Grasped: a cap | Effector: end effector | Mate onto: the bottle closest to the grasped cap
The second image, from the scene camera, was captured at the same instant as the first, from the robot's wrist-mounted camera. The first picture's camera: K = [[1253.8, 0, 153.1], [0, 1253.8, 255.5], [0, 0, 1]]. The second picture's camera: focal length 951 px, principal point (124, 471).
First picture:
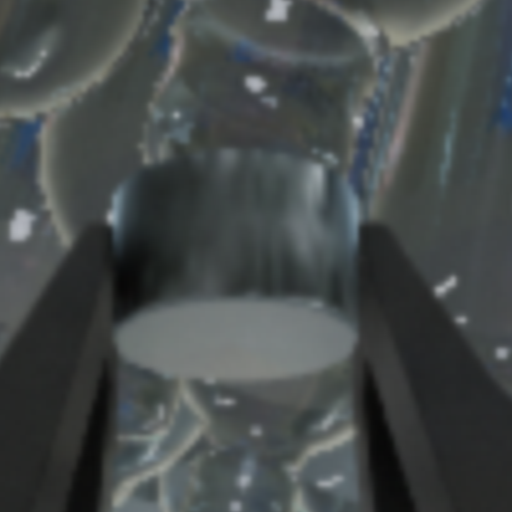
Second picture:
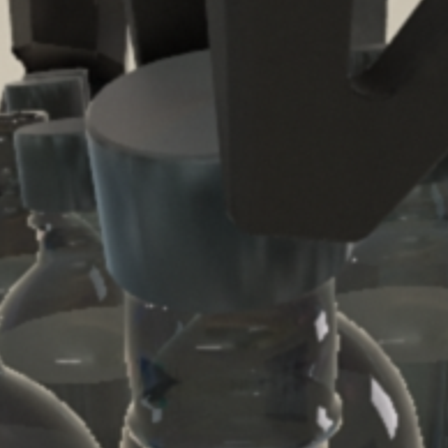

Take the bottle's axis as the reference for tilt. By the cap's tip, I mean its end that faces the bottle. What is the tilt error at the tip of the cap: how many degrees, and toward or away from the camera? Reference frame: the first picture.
4° toward the camera
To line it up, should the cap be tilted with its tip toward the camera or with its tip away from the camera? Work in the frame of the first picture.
Tilt it 4° with its tip away from the camera.
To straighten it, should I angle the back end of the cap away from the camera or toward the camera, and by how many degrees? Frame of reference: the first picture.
Toward the camera, 4 degrees
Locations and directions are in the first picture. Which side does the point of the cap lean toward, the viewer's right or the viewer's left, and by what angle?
The viewer's left, 15°
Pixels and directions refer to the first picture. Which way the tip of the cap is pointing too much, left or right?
It points too much to the left.
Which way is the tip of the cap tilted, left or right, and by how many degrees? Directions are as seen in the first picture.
Left, 15 degrees
